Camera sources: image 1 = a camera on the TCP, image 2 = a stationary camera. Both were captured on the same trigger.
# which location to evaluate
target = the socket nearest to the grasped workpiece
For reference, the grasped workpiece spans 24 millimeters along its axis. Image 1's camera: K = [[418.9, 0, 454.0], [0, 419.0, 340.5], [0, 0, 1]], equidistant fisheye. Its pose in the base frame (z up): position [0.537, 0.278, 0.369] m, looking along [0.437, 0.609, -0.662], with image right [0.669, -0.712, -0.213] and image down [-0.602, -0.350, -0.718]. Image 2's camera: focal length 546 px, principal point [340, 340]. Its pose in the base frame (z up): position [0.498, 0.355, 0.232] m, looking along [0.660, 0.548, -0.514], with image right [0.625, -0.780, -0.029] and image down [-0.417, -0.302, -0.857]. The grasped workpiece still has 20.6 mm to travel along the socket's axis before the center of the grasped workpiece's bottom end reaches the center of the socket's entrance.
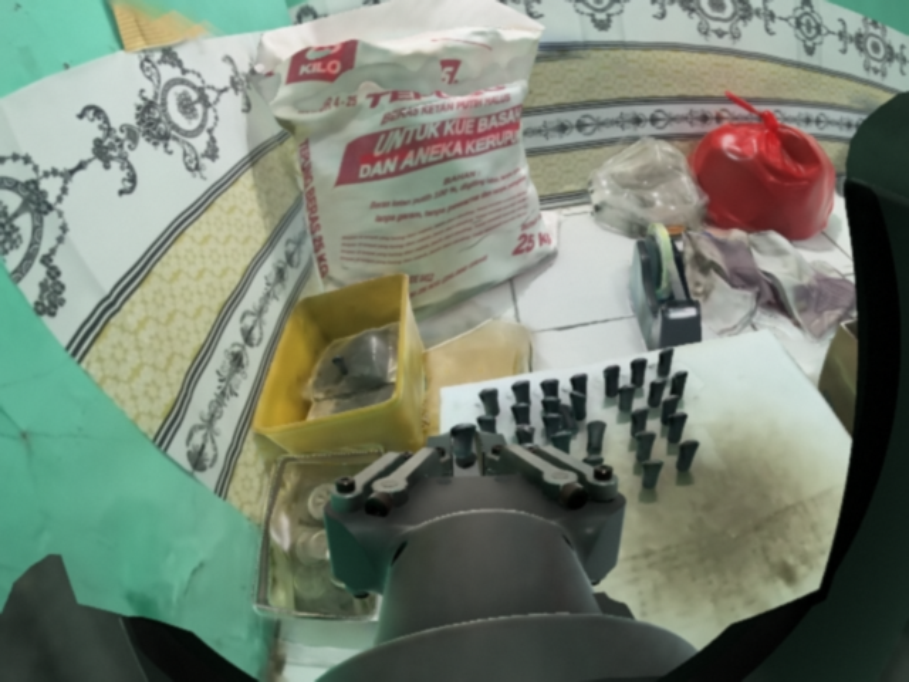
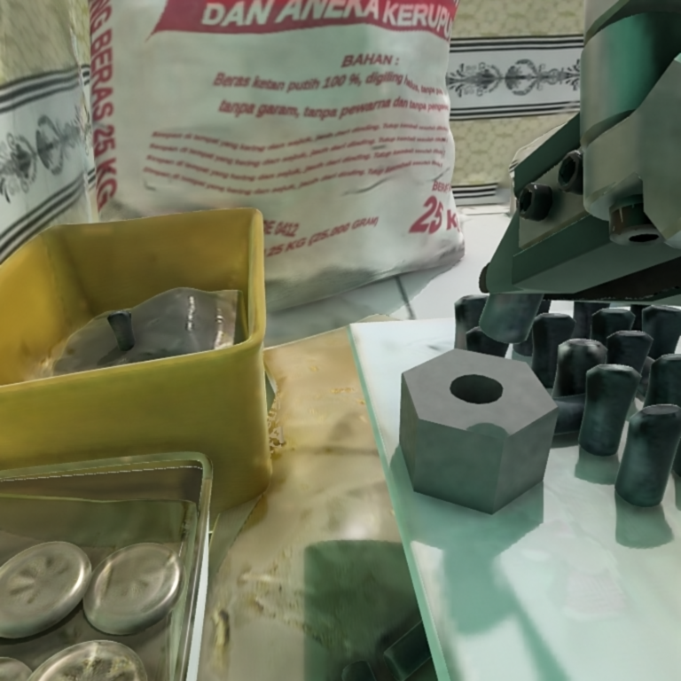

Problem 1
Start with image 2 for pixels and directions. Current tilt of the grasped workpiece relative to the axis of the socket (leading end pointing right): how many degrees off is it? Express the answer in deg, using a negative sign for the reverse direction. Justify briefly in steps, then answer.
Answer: Leading end at [501, 332]
10 mm back along its center line: [516, 293]
If it were straight, that would be at [507, 293]
The difference has a component of 9.5 px right
At about 4.72 px/mm, that's 9.5 / 4.72 = 2.0 mm
Its upper end leans asin(2.0 / 10) = 12° that way, so its leading end points left
Answer: -12
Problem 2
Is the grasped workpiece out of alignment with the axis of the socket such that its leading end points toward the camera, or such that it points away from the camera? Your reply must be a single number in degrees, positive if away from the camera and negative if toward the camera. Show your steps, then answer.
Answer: If it were straight, the grasped workpiece would be seen about 61° from end-on
It's seen about 66° from end-on
Its upper end leans 66 - 61 = 5° away from the camera, so its leading end points toward the camera
Answer: -5
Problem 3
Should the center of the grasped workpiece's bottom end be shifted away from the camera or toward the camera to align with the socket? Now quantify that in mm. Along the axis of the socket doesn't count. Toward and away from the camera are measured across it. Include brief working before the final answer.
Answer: Image 2: leading end at [501, 332], socket at [476, 388]
Image 1: leading end at [462, 451], socket at [465, 459]
Let g be the gap along the axis, d the offset away from image 2's camera, and s the offset to the right in image 2
s ≈ 4.2 mm
In image 2 it looks 13.6 mm out along the axis: 0.82 g + 0.58 d - 0.01 s = 13.6
In image 1 it looks -0.1 mm across the axis (right is positive): 0.62 d + 0.79 s = -0.1
Solving: g = 20.5 mm, d = -5.5 mm
Answer: Away, 5.5 mm
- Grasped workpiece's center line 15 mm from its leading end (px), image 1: [463, 436]
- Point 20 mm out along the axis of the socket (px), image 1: [459, 442]
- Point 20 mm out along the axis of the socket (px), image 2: [484, 321]
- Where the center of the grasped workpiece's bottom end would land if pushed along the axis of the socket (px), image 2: [491, 403]
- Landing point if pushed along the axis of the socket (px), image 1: [469, 468]
